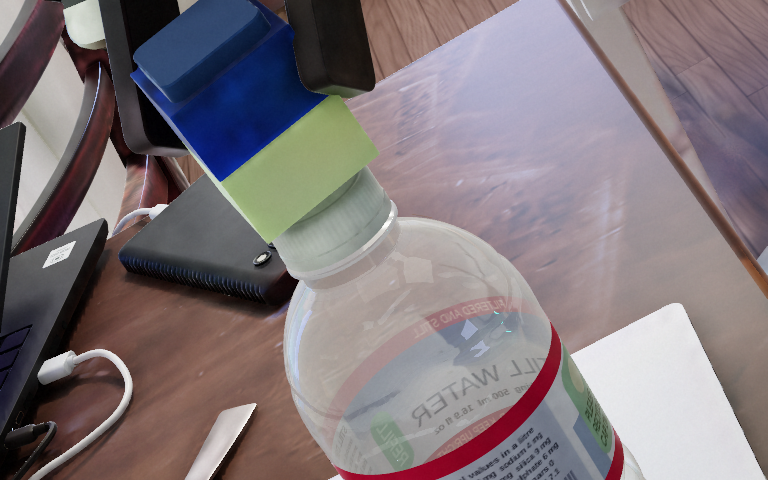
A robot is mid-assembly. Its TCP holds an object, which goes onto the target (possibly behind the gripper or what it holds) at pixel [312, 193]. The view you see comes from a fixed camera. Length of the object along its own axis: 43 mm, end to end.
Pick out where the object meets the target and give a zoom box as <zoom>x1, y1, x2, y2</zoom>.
<zoom>110, 0, 430, 320</zoom>
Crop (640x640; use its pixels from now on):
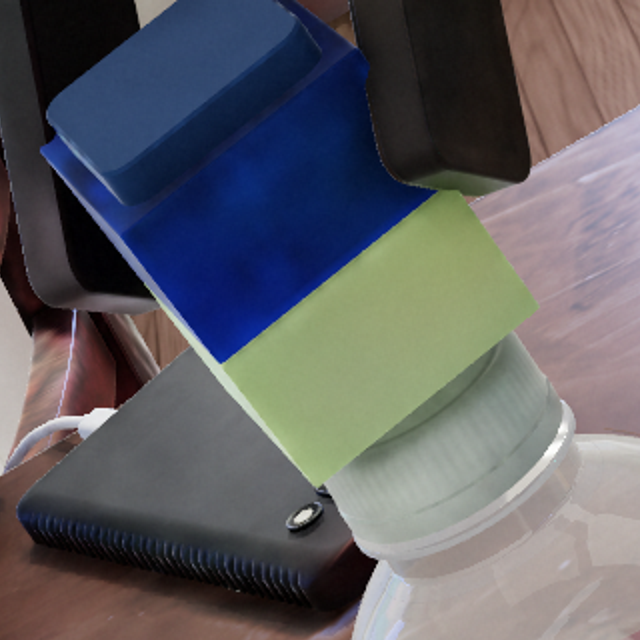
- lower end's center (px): (379, 349)
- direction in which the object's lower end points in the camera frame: [0.50, 0.68, 0.53]
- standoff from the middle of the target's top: 6 mm
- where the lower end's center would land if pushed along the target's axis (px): (403, 388)
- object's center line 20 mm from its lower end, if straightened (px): (288, 209)

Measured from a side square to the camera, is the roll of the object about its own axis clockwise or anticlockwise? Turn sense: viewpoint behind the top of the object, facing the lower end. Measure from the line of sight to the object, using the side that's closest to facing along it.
anticlockwise

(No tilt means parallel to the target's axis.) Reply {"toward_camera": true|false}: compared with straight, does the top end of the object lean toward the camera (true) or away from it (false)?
{"toward_camera": true}
